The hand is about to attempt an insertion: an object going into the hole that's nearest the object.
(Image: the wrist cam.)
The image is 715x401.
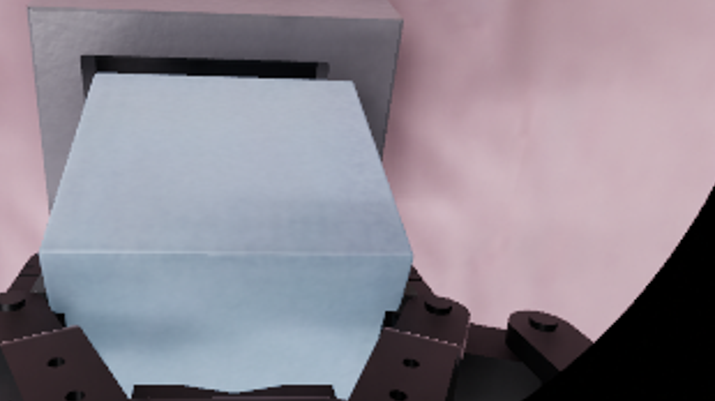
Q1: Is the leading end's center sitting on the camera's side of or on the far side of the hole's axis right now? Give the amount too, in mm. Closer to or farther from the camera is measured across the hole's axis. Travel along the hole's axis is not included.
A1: 0.1 mm to the far side
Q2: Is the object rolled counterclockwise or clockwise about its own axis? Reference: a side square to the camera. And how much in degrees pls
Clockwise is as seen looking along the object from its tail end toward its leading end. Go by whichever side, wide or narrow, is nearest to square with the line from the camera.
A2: 3° clockwise
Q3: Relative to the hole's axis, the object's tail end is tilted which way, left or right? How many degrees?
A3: 0°
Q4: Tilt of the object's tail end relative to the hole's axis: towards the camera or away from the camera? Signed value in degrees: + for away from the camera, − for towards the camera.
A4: 7
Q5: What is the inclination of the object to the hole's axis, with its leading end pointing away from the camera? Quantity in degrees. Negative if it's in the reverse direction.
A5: -7
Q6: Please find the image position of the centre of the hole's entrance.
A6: [204, 168]
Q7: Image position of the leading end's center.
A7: [221, 179]
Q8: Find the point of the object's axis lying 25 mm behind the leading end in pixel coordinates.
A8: [222, 235]
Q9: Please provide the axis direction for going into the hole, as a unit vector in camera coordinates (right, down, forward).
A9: [-0.06, -0.45, 0.89]
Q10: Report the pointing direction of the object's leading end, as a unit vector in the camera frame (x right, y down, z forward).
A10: [-0.06, -0.56, 0.83]
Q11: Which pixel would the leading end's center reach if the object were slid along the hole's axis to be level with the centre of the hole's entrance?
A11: [221, 168]
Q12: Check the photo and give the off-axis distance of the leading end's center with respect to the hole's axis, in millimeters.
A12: 5.2
